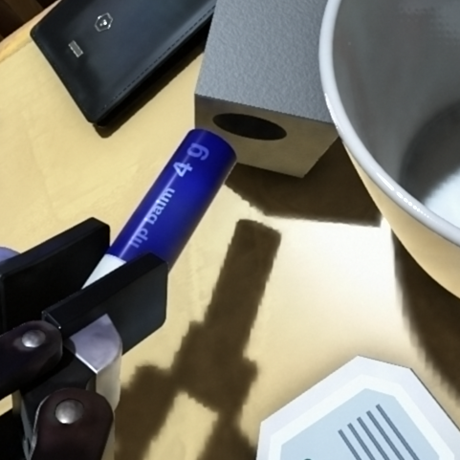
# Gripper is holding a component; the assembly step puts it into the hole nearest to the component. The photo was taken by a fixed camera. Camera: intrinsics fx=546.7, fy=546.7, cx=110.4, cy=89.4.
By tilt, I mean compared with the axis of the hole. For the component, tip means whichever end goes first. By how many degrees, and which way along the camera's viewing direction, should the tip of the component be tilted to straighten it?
17° toward the camera
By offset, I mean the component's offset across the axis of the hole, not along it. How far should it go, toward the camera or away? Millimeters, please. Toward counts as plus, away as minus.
+1.8 mm
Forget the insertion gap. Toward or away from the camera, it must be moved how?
Toward the camera
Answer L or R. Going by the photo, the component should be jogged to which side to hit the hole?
R
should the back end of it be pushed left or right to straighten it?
right
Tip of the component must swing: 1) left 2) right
1
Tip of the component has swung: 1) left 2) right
2
